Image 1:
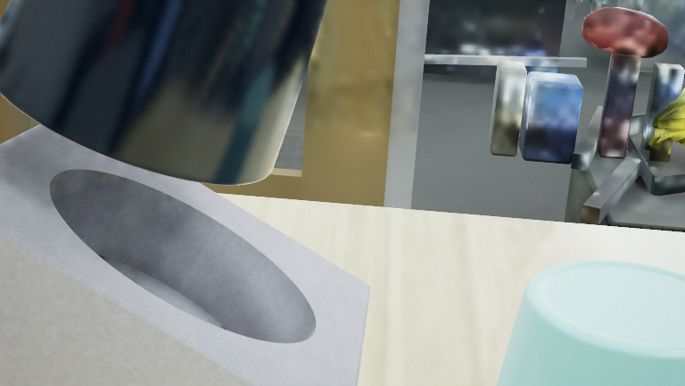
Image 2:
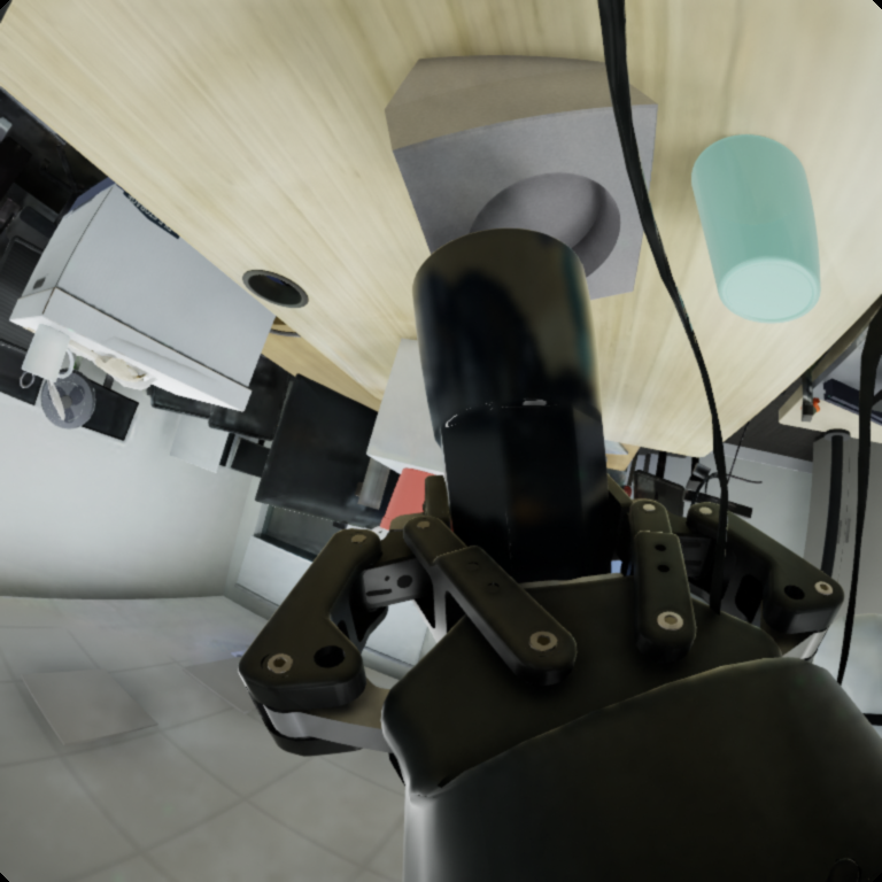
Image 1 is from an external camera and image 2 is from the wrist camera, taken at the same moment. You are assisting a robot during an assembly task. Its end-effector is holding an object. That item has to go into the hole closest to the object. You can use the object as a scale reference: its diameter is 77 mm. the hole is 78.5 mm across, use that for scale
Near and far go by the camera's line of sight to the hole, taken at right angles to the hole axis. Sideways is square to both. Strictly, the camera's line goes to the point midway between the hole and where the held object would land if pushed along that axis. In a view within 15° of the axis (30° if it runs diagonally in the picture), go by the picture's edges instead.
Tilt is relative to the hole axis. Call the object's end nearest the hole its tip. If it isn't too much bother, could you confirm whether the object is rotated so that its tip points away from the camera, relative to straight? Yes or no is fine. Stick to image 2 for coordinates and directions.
No
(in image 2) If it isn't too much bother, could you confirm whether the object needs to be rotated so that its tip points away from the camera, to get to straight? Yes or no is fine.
Yes
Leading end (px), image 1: (132, 113)
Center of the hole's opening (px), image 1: (187, 252)
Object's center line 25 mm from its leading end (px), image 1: (166, 24)
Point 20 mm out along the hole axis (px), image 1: (225, 188)
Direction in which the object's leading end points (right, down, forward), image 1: [-0.39, 0.87, 0.29]
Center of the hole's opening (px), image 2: (546, 240)
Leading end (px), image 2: (499, 289)
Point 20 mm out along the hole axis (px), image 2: (560, 268)
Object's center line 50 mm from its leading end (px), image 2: (513, 390)
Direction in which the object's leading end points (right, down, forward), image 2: [-0.05, -0.95, 0.32]
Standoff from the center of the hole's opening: 2.4 cm
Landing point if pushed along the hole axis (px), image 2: (487, 254)
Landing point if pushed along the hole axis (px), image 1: (87, 192)
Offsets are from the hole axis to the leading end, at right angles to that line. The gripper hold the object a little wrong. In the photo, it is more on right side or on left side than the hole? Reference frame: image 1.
Left side
